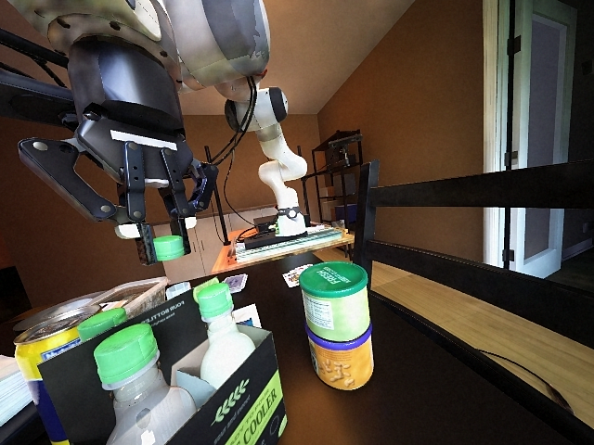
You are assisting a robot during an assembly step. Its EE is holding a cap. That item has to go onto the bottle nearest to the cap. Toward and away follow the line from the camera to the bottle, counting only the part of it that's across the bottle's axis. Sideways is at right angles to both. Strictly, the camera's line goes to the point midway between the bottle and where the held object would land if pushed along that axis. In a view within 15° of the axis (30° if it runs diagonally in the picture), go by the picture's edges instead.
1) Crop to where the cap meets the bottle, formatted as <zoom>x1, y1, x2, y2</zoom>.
<zoom>120, 210, 220, 310</zoom>
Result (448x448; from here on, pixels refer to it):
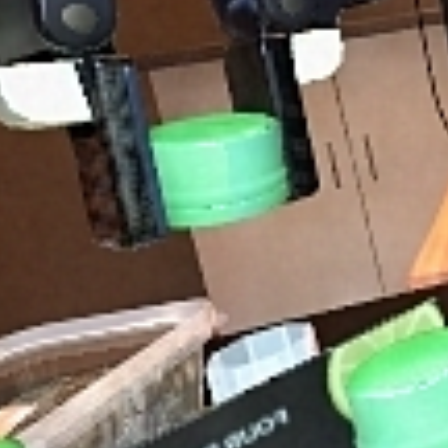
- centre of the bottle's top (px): (260, 345)
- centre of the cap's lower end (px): (219, 204)
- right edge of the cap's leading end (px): (288, 192)
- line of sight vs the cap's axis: 72 degrees
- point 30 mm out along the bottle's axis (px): (227, 216)
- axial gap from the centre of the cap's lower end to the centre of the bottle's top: 32.6 mm
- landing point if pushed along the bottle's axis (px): (255, 344)

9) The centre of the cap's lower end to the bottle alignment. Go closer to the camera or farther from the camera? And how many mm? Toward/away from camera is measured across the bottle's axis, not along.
Can't tell exactly from this view: somewhere between 5.0 mm closer and 8.0 mm farther. I'd look again from closer, or from another side.

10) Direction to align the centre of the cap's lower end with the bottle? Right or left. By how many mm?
0.9 mm right

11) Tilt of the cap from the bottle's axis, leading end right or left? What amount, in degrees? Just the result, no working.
6 degrees left

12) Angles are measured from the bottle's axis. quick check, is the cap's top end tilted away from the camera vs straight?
no

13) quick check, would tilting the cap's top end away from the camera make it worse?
no
